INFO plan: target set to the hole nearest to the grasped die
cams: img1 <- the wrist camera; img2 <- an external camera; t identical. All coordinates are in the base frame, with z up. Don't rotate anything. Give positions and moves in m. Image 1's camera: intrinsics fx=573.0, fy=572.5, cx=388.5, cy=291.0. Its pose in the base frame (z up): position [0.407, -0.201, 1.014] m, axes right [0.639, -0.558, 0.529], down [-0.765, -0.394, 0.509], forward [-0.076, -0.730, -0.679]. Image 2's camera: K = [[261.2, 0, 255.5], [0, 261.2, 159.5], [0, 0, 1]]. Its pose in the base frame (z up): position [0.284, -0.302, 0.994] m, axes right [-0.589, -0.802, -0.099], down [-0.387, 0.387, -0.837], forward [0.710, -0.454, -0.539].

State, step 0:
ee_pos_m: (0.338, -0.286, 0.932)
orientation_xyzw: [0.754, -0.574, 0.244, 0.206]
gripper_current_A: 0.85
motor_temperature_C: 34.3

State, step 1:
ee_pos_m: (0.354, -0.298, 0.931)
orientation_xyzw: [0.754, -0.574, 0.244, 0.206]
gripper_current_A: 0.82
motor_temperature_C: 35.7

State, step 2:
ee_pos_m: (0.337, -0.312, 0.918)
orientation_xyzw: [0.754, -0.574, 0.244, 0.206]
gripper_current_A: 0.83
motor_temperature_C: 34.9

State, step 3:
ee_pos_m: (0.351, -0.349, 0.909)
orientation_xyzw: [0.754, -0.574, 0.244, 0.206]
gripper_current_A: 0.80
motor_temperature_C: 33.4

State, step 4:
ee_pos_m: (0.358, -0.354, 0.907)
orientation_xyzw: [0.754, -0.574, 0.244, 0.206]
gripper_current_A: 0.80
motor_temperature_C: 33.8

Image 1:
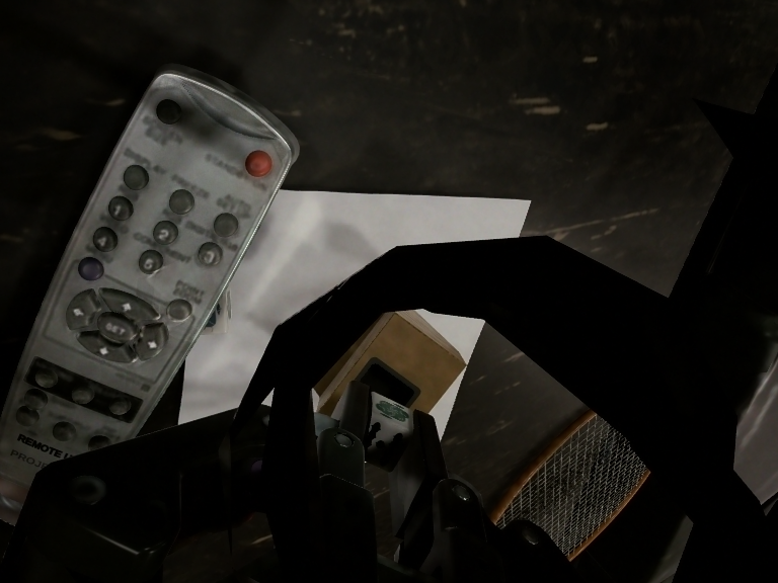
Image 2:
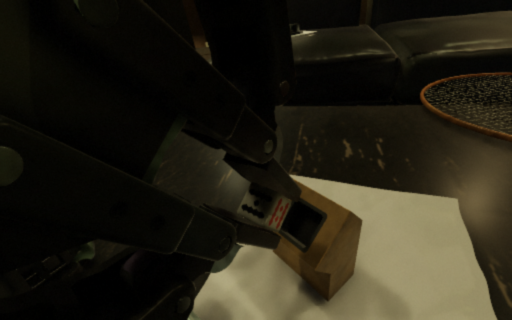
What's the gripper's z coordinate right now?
0.907
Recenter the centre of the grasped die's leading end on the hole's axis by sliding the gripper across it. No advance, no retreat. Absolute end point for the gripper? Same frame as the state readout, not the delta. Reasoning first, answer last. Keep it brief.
Now at (0.358, -0.354, 0.907)
Move by (-0.001, -0.001, 0.001)
x: 0.358 - 0.001 = 0.357
y: -0.354 - 0.001 = -0.355
z: 0.907 + 0.001 = 0.908
So: (0.357, -0.355, 0.908)
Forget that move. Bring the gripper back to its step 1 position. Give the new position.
(0.354, -0.298, 0.931)
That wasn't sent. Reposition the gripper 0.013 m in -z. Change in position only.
(0.000, 0.000, -0.013)
